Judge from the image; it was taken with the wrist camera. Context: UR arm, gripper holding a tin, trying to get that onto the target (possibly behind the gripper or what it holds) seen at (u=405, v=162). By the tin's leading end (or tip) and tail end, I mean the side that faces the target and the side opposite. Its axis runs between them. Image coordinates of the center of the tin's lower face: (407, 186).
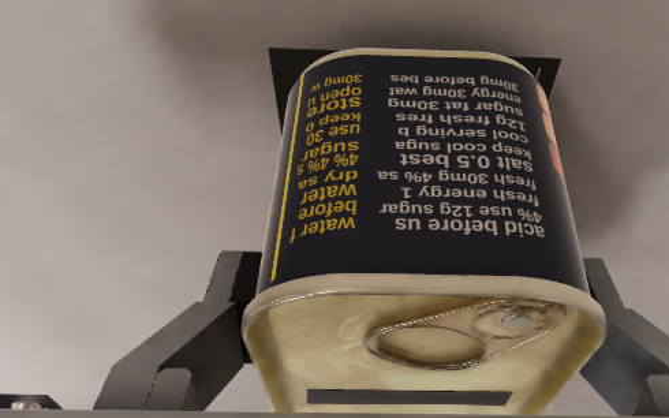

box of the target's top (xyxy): [267, 46, 563, 243]
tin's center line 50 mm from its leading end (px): (410, 399)
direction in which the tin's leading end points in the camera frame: [0.00, -0.80, 0.60]

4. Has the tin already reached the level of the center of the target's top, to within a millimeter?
no
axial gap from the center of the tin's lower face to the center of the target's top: 7 mm
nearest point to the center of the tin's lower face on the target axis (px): (406, 184)
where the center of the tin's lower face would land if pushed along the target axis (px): (407, 164)
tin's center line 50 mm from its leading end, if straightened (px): (410, 394)

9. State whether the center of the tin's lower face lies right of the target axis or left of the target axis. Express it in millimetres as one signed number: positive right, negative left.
0

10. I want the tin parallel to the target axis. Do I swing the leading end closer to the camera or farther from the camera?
farther

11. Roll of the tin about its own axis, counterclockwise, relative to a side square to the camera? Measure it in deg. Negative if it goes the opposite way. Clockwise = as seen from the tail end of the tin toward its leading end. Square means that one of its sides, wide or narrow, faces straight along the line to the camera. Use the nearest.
-4
